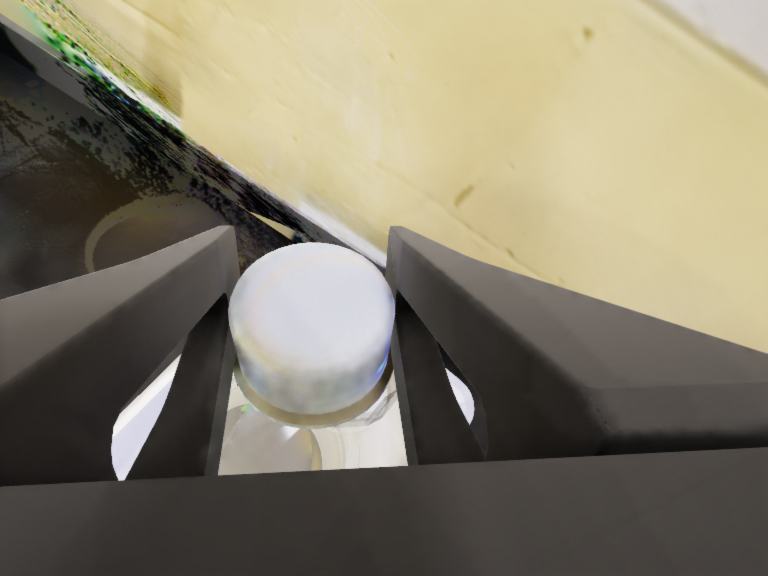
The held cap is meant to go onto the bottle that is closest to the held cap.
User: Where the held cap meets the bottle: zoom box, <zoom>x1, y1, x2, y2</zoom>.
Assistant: <zoom>40, 110, 480, 550</zoom>
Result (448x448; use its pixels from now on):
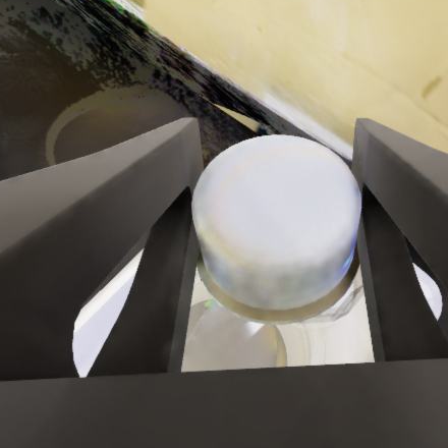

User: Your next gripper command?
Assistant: Tilt the held cap's rear end 12 deg right and 15 deg down in the image, pivoting on its leading end. Move the held cap 17.7 mm right and 4.8 mm up in the image. Then push it straight on.
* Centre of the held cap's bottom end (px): (279,247)
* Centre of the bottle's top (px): (326,267)
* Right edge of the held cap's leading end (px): (360,245)
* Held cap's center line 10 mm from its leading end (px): (278,219)
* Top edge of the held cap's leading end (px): (284,184)
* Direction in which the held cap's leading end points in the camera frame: [-0.08, 0.63, 0.77]
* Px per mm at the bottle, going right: 3.7
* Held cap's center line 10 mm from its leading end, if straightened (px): (290,232)
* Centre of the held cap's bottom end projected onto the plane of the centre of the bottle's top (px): (257,280)
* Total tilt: 20 deg
